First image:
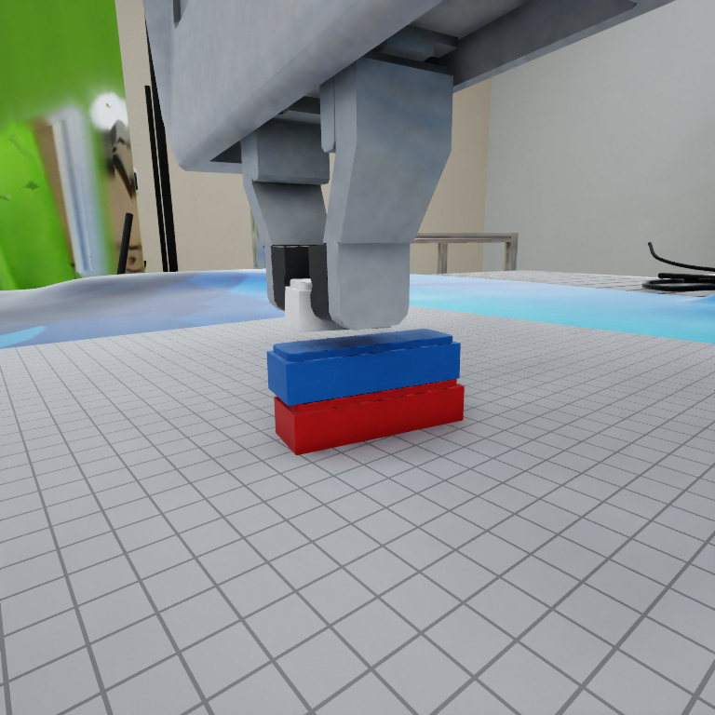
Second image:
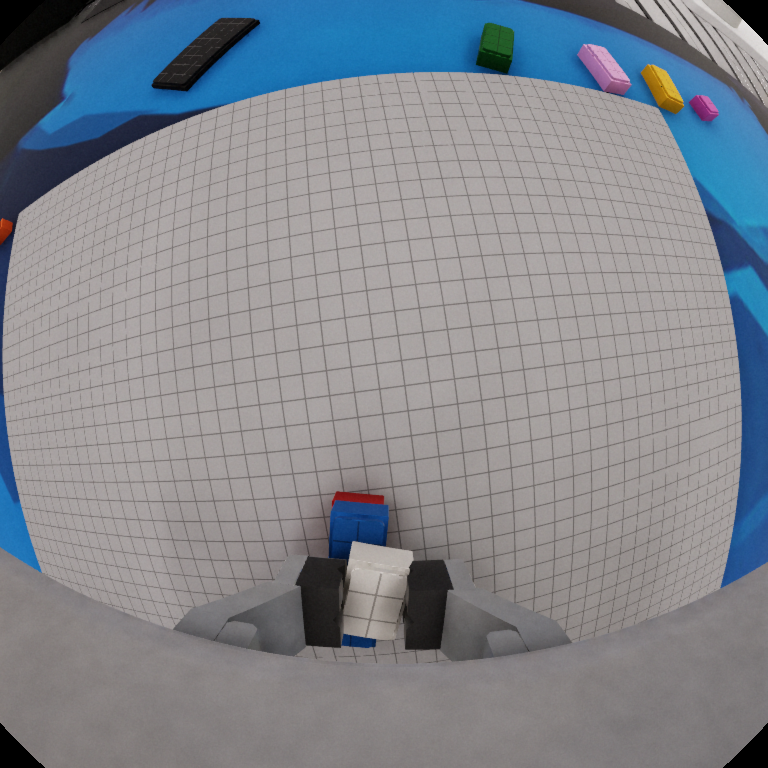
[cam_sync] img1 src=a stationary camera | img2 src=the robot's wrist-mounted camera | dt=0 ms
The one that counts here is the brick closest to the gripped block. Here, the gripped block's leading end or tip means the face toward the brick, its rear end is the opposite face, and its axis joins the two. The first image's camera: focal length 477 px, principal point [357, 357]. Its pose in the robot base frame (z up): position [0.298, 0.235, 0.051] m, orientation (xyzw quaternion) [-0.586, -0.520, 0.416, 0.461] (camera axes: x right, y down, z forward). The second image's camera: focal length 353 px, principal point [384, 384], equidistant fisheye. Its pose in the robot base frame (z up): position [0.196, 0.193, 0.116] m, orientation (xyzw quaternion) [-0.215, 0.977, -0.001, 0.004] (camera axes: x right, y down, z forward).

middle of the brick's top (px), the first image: [366, 339]
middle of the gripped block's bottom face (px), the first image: [337, 325]
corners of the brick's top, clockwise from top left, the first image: [270, 342], [426, 327], [456, 335], [288, 353]
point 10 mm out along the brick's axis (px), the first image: [366, 299]
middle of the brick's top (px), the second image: [353, 591]
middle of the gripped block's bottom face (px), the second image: [374, 582]
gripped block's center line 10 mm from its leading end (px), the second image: [373, 604]
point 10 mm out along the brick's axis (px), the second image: [350, 611]
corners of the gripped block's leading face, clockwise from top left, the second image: [352, 540], [412, 551], [394, 619], [339, 610]
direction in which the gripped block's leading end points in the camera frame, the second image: [0.00, -0.02, 1.00]
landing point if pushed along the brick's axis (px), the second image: [374, 577]
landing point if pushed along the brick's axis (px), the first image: [337, 337]
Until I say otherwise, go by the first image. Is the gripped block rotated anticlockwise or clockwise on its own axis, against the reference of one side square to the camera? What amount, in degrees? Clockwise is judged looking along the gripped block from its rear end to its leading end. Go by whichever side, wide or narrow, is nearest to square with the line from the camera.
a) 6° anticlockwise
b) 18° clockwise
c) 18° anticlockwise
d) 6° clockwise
c
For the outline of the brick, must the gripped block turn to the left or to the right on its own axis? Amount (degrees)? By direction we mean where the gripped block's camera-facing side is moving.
right, 6°
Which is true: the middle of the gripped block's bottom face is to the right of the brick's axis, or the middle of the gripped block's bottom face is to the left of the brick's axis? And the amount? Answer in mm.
left, 7.4 mm
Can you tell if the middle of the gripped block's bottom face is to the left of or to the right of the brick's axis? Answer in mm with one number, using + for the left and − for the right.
+7.4
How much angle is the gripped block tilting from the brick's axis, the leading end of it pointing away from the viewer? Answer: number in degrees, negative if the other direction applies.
-1
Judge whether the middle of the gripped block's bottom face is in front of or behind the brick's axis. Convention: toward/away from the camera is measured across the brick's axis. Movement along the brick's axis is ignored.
behind
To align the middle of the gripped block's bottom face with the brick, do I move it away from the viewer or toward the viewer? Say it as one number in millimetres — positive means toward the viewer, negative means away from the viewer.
+2.5
